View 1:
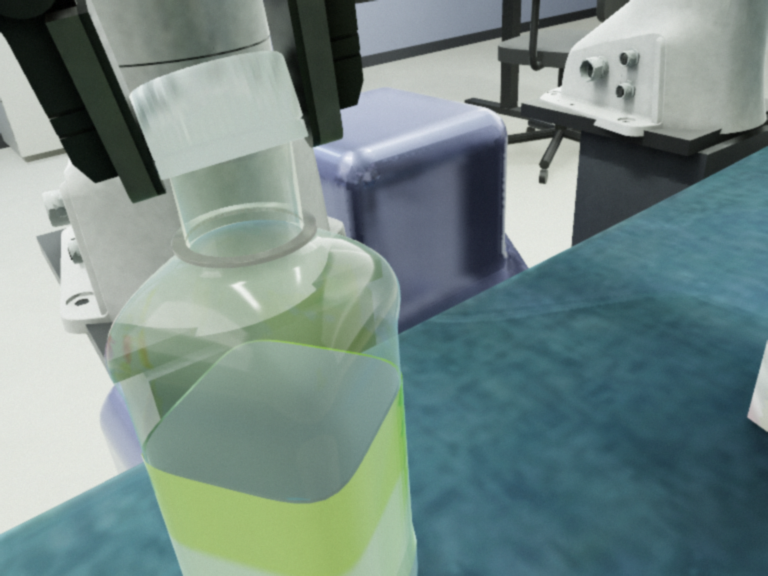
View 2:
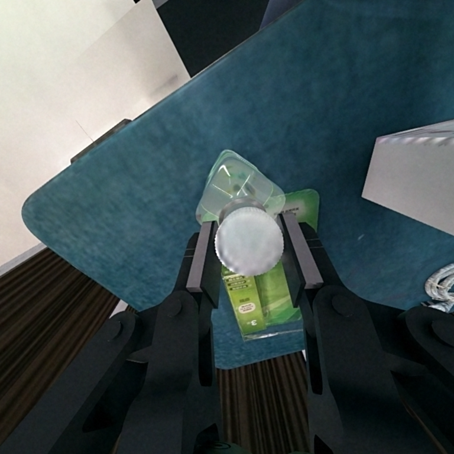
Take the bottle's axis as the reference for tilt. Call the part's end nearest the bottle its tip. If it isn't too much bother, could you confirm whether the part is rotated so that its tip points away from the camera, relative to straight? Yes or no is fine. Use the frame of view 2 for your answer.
Yes
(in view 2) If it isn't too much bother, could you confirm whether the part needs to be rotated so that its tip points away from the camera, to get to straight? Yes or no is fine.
No
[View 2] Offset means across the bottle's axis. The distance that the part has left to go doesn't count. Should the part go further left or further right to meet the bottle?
left
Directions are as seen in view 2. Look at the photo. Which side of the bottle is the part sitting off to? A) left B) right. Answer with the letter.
B
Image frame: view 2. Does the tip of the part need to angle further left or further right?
Further left
